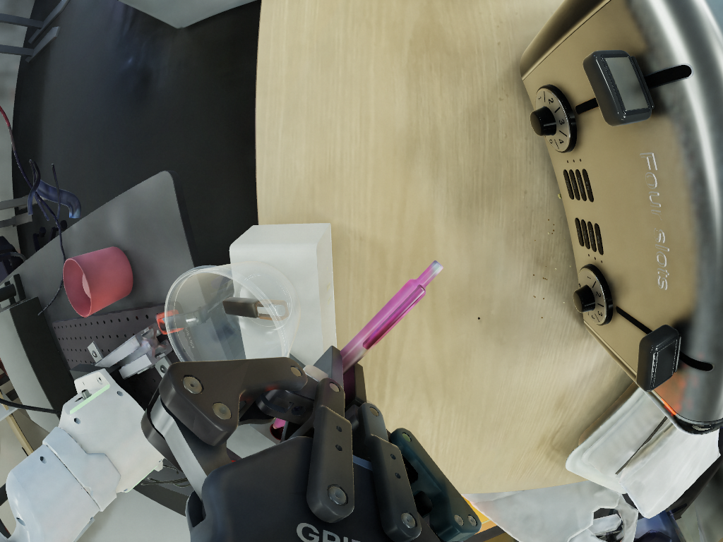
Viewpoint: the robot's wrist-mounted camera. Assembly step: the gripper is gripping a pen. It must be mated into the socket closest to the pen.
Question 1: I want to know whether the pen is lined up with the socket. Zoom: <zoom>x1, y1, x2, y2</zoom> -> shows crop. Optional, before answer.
<zoom>230, 370, 330, 470</zoom>
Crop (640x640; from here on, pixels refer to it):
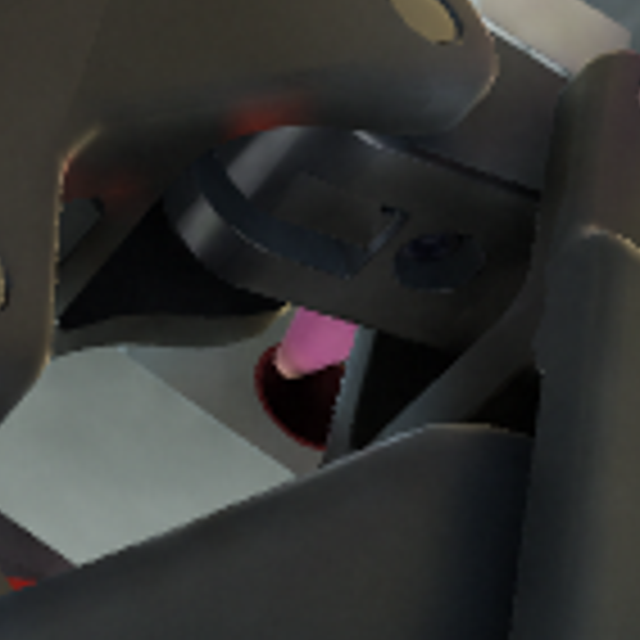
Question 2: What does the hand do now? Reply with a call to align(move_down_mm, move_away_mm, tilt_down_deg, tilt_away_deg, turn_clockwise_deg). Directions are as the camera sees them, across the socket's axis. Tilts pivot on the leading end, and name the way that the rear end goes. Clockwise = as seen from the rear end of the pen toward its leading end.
align(4.0, 3.2, 2, -5, 0)
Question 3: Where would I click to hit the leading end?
[285, 367]
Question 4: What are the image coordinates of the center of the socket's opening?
[312, 396]
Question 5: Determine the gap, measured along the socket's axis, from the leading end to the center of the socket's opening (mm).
3.4 mm
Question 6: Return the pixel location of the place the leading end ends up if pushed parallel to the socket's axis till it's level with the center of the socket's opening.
[268, 381]
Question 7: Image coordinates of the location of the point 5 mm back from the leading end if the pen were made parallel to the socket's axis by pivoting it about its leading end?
[309, 347]
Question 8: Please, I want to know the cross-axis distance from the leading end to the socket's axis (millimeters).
5.2 mm
